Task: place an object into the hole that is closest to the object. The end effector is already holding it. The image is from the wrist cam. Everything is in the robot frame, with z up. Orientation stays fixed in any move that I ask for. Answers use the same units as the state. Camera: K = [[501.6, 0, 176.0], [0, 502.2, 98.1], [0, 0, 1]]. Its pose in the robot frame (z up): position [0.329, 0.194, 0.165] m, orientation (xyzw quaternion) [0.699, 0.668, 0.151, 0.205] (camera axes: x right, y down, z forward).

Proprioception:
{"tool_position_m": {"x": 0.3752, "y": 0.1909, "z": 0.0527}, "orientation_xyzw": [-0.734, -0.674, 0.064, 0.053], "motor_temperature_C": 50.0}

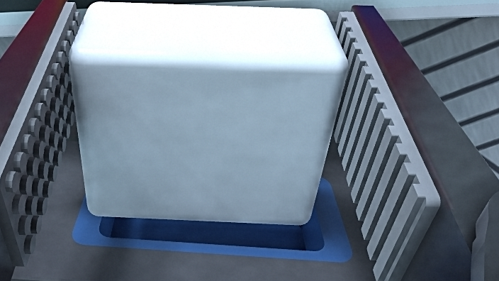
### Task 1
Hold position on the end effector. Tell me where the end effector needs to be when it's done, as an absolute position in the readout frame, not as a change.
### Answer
{"x": 0.3752, "y": 0.1909, "z": 0.0527}
